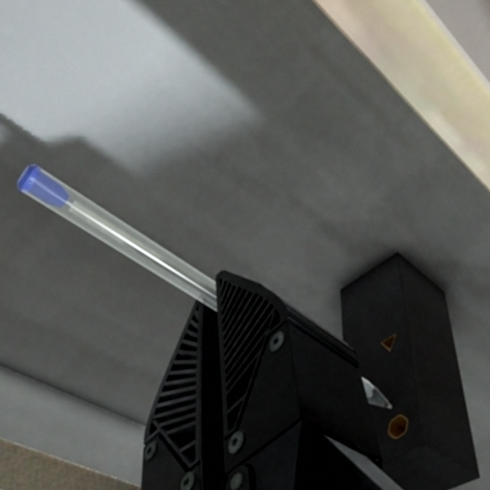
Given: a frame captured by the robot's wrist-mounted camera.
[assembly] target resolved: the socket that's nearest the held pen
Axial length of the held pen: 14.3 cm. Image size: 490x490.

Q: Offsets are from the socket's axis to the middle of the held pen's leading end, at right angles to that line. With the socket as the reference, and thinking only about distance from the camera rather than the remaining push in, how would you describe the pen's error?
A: Closer to the camera than the target
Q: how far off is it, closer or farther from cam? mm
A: closer, 6 mm
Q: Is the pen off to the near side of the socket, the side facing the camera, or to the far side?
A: near
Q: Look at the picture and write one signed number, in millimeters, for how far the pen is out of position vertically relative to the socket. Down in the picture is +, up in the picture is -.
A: -5 mm
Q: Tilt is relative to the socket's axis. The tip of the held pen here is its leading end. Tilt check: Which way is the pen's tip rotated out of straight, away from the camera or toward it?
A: The tip is rotated 2° toward the camera.
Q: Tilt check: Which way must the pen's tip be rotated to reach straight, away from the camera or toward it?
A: The tip must be rotated 2° away from the camera.
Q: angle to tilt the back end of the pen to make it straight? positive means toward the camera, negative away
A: +2°
